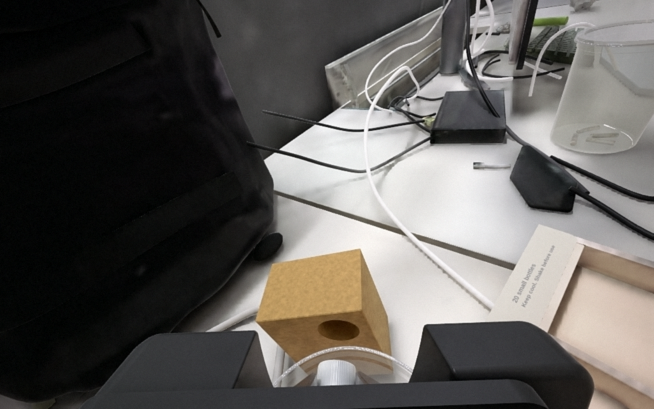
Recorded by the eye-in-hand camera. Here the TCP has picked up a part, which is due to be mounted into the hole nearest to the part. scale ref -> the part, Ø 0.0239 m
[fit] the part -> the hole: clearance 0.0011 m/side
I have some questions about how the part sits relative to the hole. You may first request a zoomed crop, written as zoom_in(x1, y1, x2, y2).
zoom_in(270, 299, 380, 409)
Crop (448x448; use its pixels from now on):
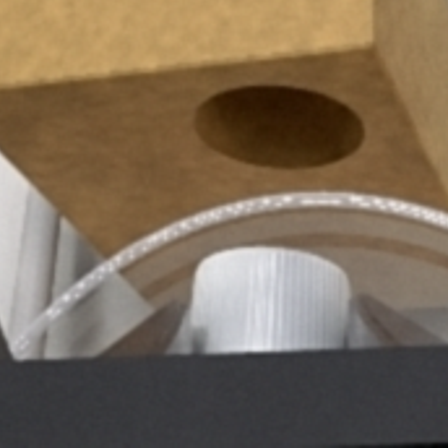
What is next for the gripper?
Move the part 1.8 mm to the far side. Then push it straight in.
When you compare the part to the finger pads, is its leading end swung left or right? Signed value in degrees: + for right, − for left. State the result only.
5
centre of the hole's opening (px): (278, 129)
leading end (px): (272, 275)
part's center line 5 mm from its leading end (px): (270, 317)
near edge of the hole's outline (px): (280, 85)
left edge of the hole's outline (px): (192, 122)
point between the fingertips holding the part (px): (263, 329)
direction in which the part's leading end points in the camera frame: [0.07, -0.63, 0.77]
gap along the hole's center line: 20.9 mm
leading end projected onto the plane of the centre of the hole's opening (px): (279, 123)
